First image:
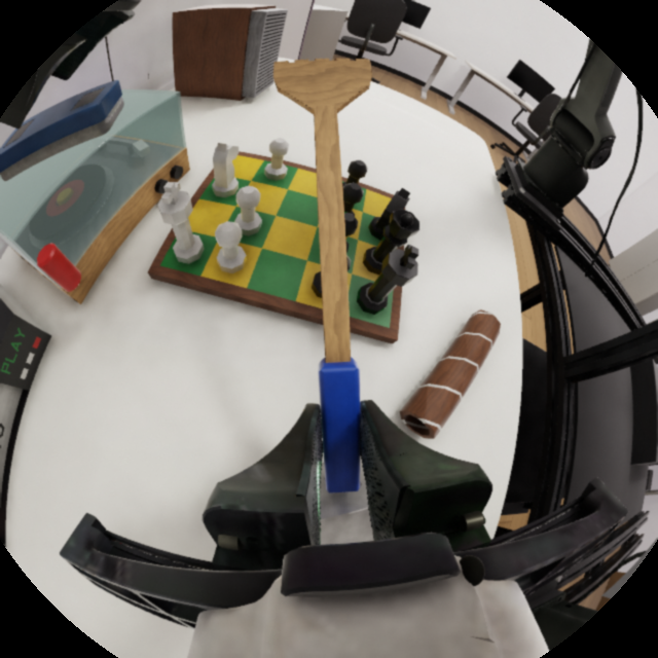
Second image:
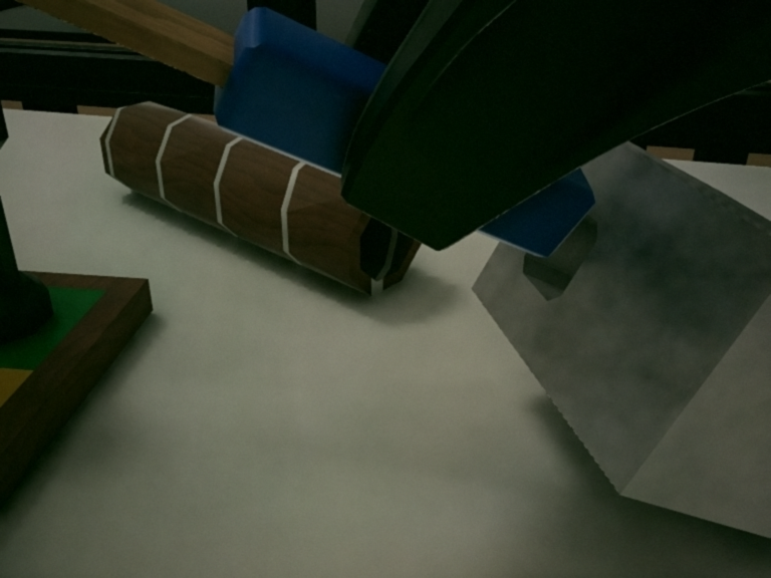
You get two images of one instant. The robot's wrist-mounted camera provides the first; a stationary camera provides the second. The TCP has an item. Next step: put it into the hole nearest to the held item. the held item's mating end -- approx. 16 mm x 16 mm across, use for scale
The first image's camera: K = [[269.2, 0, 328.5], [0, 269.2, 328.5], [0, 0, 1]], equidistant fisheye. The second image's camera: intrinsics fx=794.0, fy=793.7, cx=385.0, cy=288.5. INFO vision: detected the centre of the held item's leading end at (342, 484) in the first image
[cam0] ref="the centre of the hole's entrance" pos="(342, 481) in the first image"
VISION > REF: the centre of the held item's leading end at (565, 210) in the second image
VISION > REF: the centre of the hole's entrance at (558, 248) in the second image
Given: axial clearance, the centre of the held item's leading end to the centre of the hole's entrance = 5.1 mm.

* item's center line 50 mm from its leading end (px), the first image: (339, 395)
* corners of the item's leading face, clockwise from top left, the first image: (328, 476), (355, 475), (358, 493), (328, 495)
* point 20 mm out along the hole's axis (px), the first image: (342, 452)
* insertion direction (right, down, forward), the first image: [0.04, 0.98, 0.18]
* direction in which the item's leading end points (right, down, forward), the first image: [0.05, 0.99, 0.16]
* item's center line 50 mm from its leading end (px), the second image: (319, 101)
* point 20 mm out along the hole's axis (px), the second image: (473, 211)
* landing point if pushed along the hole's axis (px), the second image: (586, 220)
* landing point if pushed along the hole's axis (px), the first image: (342, 491)
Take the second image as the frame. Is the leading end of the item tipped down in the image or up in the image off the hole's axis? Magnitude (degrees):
up, 1°
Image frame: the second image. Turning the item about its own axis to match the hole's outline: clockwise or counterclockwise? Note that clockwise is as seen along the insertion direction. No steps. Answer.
counterclockwise
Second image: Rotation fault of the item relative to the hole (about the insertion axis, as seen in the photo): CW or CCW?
CW
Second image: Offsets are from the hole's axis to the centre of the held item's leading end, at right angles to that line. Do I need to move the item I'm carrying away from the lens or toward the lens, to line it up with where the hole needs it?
I need to move it away from the lens.
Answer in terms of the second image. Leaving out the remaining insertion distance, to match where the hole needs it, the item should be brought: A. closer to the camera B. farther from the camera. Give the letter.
B
